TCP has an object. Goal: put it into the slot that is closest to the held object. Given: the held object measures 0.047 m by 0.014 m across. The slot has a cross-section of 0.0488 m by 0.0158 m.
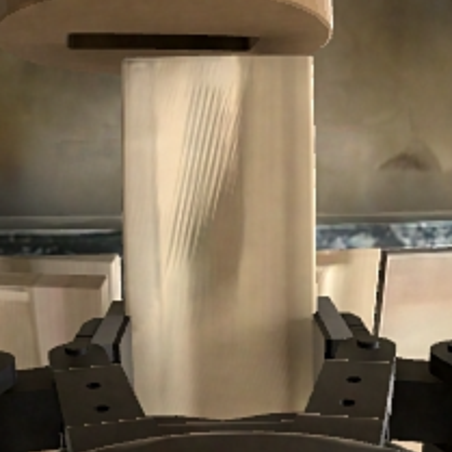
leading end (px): x=217, y=60
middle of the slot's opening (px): x=160, y=42
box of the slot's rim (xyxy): [62, 33, 261, 51]
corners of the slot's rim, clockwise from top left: x=62, y=33, x=261, y=36, x=249, y=51, x=67, y=49
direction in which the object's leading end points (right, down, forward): [-0.02, -1.00, -0.01]
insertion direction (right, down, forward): [-0.02, -1.00, 0.02]
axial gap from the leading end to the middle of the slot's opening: 5.1 mm
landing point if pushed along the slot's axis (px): x=217, y=41
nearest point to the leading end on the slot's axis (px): x=160, y=61

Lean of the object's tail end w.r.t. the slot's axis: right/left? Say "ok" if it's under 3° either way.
ok

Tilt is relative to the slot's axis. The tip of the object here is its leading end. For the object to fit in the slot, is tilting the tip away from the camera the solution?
Yes

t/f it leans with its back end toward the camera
false

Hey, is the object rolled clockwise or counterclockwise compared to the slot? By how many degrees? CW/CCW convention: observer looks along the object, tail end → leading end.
10° counterclockwise

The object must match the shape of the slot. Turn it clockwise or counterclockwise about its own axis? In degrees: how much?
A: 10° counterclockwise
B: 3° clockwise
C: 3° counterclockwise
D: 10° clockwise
D
